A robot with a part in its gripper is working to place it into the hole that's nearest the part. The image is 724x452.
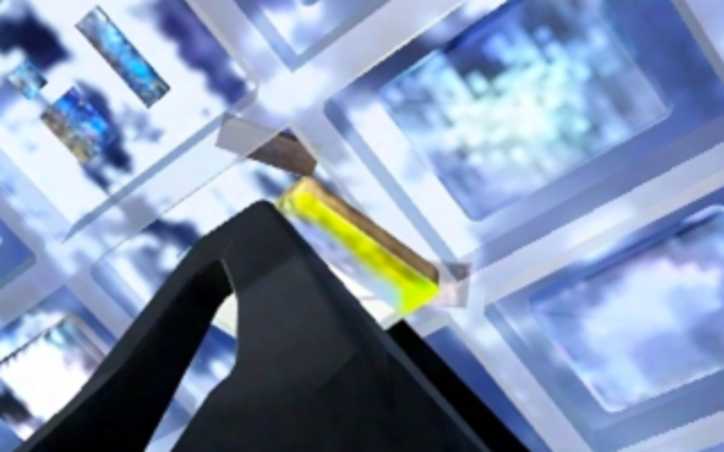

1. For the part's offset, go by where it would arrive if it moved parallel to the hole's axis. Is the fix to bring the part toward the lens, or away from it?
Away from the lens, 8 mm.

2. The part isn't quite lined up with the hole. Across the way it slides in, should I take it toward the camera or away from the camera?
away

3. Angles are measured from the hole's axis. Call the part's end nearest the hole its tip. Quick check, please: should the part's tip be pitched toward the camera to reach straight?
No

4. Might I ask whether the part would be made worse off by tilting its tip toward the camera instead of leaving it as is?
Yes

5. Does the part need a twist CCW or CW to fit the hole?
It needs an 11.8° twist CW.

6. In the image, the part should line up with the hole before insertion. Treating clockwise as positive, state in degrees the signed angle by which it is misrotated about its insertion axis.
-11.8°

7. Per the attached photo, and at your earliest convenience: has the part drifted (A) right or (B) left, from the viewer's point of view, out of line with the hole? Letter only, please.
A

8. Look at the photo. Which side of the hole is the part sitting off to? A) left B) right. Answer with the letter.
B
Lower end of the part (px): [308, 276]
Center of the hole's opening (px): [249, 283]
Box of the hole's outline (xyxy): [84, 125, 428, 409]
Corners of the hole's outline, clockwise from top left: [84, 269], [288, 125], [428, 298], [217, 409]
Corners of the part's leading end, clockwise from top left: [186, 283], [307, 169], [444, 269], [309, 363]
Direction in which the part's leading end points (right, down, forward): [0.20, -0.62, 0.76]
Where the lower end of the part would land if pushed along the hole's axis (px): [312, 259]
